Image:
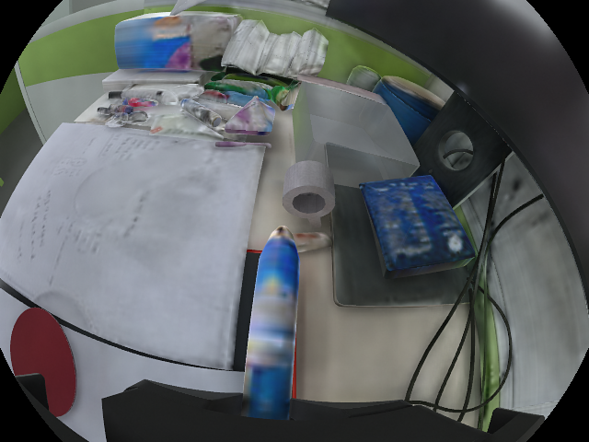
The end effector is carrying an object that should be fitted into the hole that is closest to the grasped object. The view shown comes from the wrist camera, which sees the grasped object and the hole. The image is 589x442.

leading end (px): (283, 228)
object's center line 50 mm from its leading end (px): (274, 307)
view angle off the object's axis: 58°
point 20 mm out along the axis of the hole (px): (308, 225)
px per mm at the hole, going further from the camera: 0.8
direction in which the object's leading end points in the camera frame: [0.07, -0.83, 0.56]
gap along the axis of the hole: 31.4 mm
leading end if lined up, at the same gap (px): (308, 239)
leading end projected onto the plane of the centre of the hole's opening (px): (286, 190)

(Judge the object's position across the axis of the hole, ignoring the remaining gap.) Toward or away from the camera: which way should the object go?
Away from the camera

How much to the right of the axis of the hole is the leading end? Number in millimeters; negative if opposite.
-16.9

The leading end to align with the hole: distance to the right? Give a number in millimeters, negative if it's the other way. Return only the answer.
+16.9
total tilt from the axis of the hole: 1°
